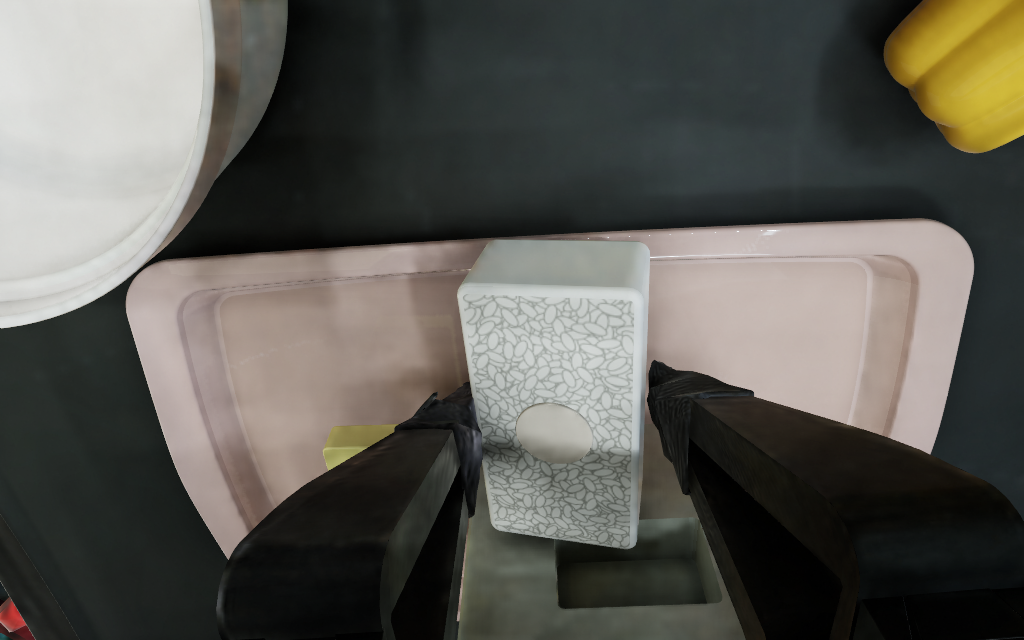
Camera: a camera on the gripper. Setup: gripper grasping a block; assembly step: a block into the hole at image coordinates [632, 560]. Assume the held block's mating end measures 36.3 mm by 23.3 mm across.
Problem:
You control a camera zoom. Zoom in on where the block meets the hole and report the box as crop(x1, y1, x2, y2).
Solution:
crop(230, 60, 810, 640)
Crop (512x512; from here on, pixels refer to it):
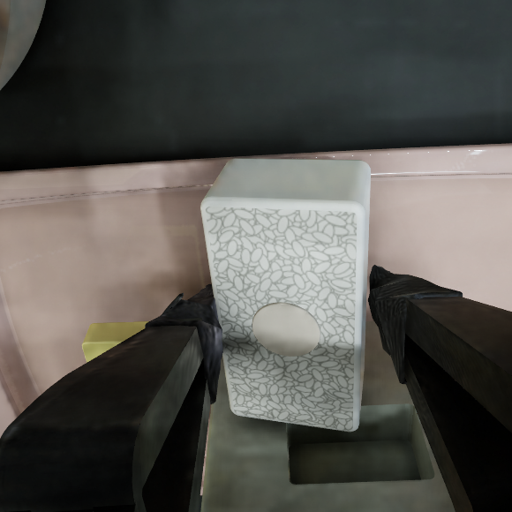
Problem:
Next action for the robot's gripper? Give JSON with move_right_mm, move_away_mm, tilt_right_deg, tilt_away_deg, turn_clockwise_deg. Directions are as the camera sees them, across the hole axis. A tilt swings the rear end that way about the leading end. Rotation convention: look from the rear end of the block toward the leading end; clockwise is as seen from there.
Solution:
{"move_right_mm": 15.2, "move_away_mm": -13.7, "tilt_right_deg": 0, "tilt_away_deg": 0, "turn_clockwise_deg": -13}
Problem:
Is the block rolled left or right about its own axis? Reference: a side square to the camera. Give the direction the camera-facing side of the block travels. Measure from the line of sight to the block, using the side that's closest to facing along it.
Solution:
left
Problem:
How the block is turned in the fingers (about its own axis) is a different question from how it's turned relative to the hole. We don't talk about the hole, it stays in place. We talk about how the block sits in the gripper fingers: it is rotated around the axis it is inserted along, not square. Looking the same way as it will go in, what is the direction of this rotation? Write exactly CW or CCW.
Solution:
CW
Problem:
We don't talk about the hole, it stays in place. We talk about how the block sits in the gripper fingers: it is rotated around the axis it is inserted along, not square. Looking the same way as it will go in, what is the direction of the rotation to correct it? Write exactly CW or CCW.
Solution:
CCW
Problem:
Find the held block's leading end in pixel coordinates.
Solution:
(299, 394)
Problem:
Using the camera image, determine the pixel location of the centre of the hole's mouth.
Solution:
(355, 441)
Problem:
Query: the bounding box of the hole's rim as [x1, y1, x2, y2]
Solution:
[285, 403, 436, 484]
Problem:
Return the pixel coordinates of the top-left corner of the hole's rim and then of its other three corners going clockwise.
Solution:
(285, 409), (413, 403), (436, 479), (288, 484)
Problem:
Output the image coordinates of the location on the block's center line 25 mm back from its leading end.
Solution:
(295, 330)
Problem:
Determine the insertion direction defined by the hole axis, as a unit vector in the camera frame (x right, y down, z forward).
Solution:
[0.09, 0.85, 0.51]
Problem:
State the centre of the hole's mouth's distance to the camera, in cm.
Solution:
16.2 cm
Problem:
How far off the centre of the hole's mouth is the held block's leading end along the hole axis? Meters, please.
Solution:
0.0029 m
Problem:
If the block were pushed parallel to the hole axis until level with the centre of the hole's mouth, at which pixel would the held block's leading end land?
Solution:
(300, 401)
